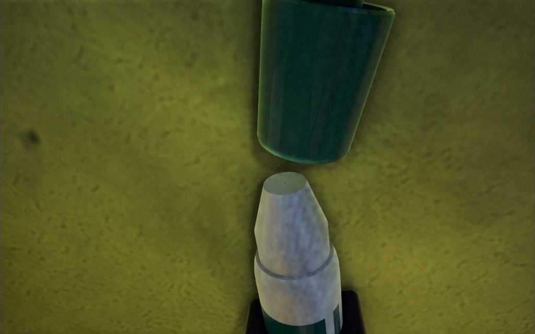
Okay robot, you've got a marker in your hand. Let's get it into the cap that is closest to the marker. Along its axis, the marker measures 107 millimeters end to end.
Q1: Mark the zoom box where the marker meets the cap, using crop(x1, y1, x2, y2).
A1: crop(120, 74, 380, 334)
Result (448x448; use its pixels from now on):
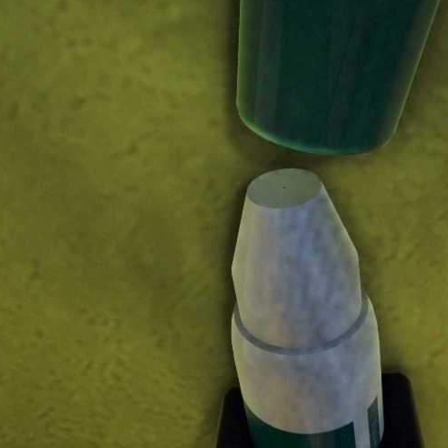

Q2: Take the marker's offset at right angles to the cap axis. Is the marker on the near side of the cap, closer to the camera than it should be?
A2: Yes

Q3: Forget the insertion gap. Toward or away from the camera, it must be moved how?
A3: Away from the camera

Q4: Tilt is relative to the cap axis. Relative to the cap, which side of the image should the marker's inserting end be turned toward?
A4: Right

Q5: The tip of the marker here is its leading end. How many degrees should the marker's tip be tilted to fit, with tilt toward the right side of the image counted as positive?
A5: 15°

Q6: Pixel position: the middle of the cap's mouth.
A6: (314, 118)

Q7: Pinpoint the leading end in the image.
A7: (284, 187)

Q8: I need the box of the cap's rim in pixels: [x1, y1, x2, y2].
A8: [243, 89, 387, 153]

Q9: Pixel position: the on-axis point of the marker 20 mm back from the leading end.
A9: (303, 327)

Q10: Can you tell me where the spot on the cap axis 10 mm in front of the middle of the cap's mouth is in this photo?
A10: (299, 201)

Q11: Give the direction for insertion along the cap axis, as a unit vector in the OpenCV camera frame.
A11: [0.12, -0.87, -0.48]

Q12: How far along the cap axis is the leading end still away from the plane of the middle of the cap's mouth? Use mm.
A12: 8.2 mm

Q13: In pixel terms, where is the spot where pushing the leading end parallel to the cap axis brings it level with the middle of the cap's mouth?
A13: (295, 118)

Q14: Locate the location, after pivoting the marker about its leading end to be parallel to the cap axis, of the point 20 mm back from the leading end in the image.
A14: (260, 327)

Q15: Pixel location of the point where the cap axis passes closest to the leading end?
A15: (302, 186)

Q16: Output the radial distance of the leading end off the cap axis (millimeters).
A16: 2.1

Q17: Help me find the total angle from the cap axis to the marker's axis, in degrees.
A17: 15
